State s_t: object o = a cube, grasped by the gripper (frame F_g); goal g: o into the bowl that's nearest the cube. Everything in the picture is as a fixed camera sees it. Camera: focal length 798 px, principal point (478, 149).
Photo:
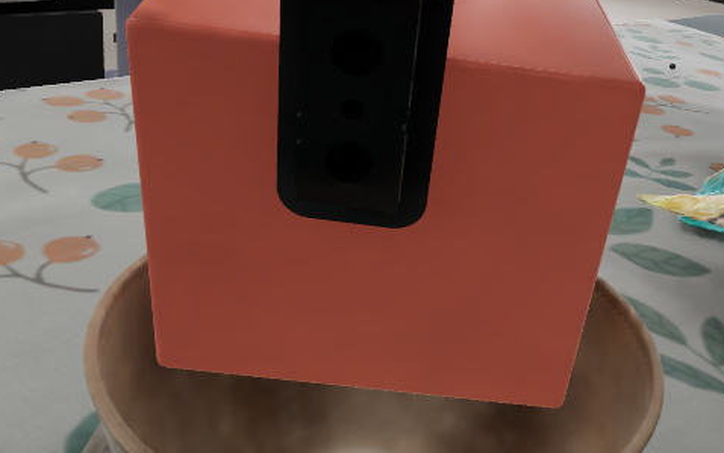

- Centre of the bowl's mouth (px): (387, 318)
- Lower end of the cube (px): (372, 265)
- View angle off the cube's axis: 50.7°
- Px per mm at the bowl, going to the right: 4.7
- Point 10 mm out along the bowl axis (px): (392, 277)
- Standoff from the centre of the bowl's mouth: 7.6 mm
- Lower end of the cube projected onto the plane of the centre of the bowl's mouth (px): (369, 295)
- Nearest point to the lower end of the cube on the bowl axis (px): (391, 287)

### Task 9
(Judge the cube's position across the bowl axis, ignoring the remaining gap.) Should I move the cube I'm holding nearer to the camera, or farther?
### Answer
I should move it nearer.

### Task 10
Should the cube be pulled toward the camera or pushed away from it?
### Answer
pulled

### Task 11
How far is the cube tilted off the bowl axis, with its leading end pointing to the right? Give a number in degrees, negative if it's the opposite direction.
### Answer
0.6

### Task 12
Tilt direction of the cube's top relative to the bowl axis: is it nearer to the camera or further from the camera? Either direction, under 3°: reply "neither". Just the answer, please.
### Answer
Nearer

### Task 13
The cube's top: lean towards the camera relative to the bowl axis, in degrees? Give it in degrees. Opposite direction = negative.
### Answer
9.9
